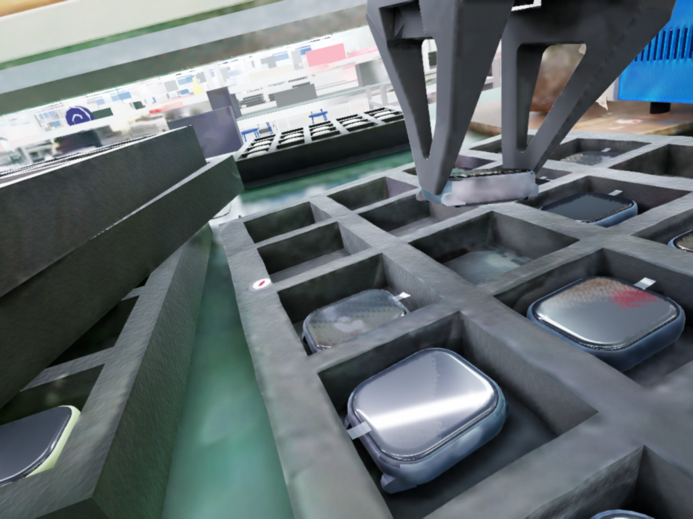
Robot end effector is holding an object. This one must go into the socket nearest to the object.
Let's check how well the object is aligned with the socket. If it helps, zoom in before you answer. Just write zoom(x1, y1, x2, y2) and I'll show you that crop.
zoom(323, 10, 693, 380)
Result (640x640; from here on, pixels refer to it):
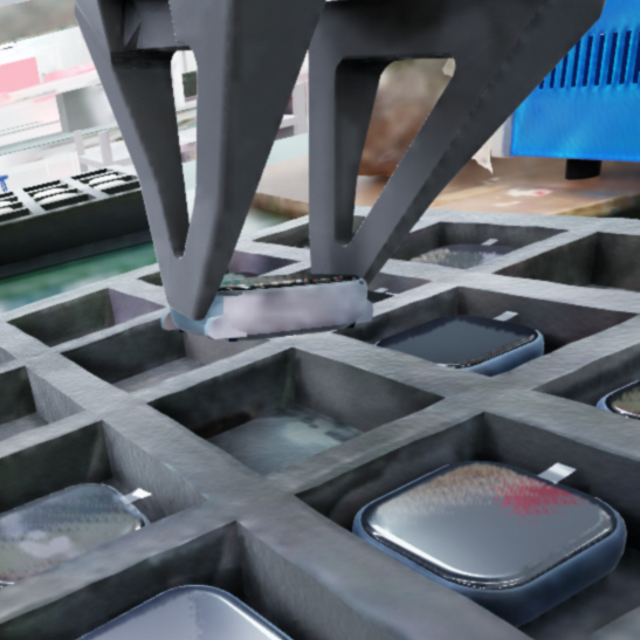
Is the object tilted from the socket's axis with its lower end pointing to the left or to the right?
left
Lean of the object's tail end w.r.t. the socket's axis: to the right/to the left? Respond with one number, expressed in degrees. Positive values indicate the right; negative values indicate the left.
5
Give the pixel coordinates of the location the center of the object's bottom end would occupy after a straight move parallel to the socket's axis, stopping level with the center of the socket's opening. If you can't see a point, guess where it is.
(268, 406)
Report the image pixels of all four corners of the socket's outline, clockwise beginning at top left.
(142, 403), (293, 347), (449, 398), (263, 478)
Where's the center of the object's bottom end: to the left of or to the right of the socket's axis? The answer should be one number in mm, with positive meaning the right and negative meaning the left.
-3.4
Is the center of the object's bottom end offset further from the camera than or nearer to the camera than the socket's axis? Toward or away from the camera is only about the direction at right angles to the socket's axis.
nearer
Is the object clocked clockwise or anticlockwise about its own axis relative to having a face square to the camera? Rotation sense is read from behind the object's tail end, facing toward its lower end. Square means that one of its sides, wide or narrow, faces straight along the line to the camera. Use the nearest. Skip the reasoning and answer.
anticlockwise
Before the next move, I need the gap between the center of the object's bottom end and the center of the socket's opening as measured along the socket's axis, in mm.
22.4 mm
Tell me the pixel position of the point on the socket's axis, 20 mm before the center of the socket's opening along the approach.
(276, 336)
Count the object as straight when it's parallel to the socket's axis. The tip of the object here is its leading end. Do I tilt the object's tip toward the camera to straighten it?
No.
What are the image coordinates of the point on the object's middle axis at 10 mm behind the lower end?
(263, 295)
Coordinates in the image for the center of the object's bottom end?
(263, 333)
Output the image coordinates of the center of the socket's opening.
(281, 401)
